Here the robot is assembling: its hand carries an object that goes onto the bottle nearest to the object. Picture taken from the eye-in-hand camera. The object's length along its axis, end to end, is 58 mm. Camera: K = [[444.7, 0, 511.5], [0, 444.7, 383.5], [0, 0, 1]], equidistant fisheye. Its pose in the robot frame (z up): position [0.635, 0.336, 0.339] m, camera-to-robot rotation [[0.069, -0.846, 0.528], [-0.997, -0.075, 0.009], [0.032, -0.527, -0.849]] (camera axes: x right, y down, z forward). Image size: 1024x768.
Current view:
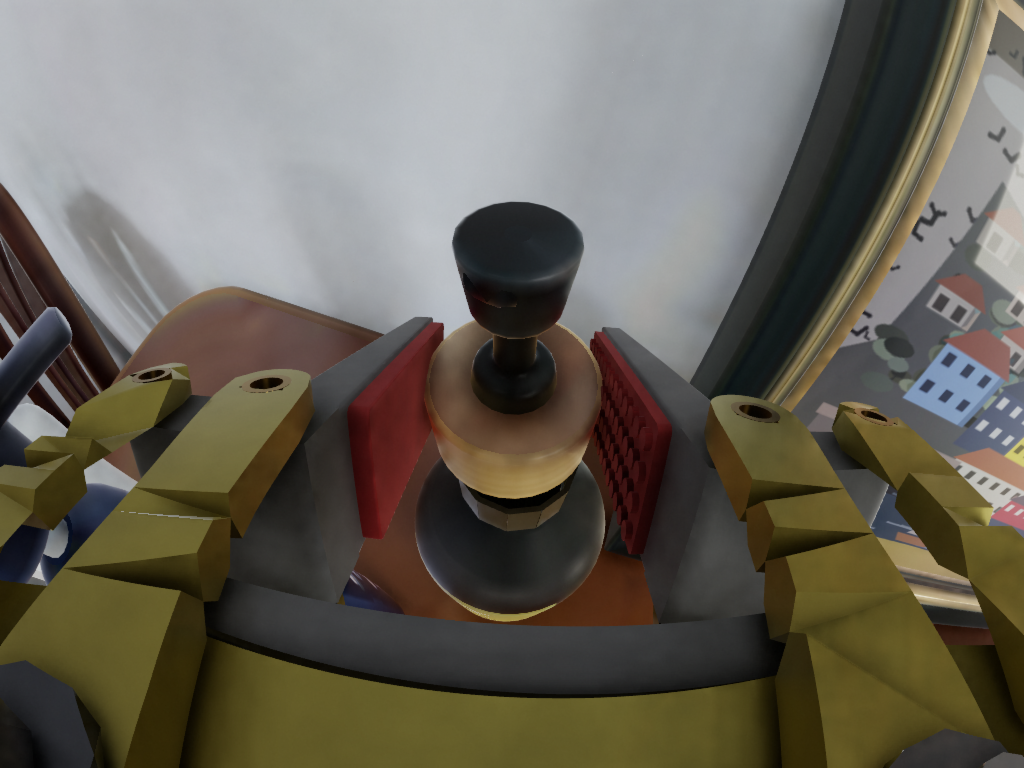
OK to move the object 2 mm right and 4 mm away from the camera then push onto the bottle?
Not yet. That move goes the wrong way. Move the object 2 mm right and 4 mm towards the camera. Then guide it straight on.
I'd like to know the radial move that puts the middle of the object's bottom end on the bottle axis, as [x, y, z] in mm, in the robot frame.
[-4.1, -1.8, 0.0]
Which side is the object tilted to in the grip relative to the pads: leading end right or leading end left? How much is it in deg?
0 degrees
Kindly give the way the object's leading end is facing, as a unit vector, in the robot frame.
[-0.03, -0.02, -1.00]
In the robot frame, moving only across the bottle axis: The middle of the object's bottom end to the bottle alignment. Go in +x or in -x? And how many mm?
-x, 4 mm
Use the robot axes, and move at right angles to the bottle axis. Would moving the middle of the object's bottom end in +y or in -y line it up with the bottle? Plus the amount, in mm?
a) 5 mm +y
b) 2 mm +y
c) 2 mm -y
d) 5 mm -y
c
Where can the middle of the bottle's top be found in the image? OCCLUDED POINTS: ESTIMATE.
[517, 454]
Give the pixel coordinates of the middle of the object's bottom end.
[512, 428]
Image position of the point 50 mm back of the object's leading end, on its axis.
[517, 274]
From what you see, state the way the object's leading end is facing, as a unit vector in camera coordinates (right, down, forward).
[-0.02, 0.55, 0.83]
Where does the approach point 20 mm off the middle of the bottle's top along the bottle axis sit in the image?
[521, 418]
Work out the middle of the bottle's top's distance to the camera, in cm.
11.3 cm
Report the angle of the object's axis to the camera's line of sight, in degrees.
28 degrees
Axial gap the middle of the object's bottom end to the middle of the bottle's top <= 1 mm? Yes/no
no
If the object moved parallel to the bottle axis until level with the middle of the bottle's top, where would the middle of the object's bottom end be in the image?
[511, 439]
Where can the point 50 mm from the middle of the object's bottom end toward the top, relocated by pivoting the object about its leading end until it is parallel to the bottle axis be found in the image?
[522, 281]
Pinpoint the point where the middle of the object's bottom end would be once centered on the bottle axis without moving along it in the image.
[518, 444]
